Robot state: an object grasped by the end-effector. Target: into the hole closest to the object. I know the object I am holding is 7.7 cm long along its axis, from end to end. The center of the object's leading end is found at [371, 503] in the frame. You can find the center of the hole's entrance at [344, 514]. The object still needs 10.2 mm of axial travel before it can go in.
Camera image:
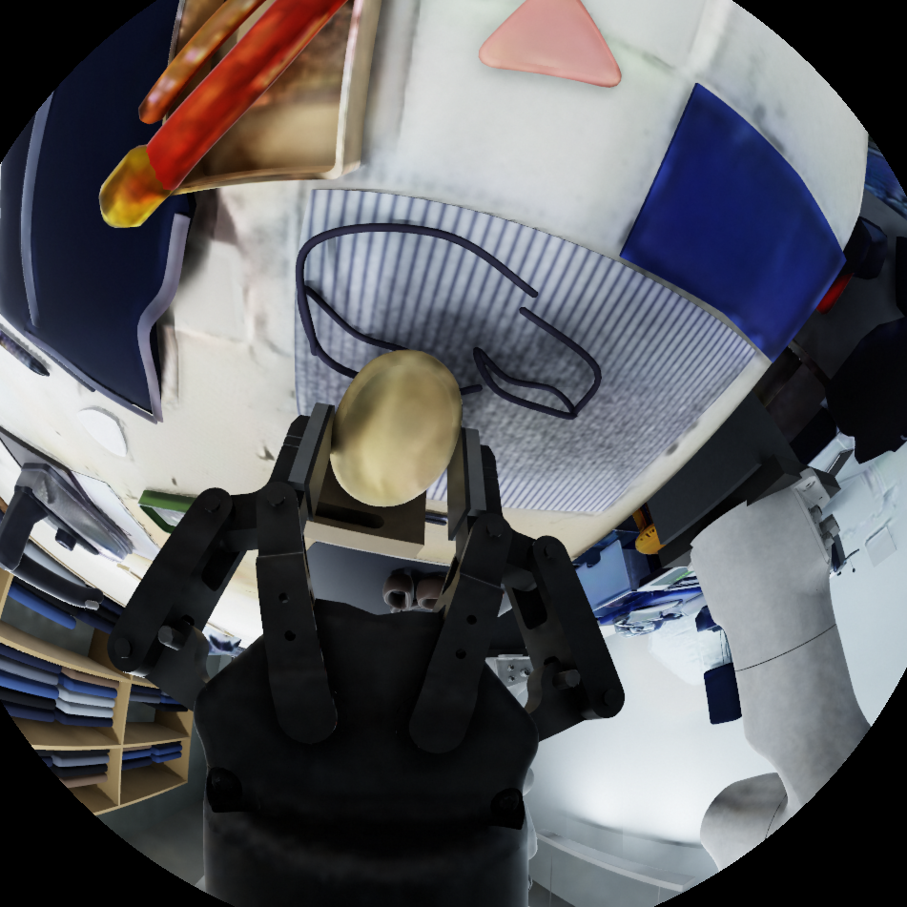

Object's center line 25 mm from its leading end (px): [384, 465]
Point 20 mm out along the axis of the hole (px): [350, 493]
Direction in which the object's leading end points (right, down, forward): [-0.34, 0.74, 0.58]
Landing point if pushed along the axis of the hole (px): [367, 513]
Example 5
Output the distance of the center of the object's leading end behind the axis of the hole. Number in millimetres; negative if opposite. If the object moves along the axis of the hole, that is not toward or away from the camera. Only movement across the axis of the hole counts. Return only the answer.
4.8
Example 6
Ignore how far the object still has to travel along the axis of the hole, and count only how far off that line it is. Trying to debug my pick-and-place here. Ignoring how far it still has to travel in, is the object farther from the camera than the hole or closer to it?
Farther
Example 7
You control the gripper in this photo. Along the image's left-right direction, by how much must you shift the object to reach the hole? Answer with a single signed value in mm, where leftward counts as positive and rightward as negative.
+10.3 mm
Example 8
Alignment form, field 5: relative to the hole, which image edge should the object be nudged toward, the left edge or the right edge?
Left edge
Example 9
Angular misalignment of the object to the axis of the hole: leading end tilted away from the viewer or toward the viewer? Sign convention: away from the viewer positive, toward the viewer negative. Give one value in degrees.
-8
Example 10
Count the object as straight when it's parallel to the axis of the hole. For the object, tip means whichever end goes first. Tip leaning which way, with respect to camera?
Toward the camera.
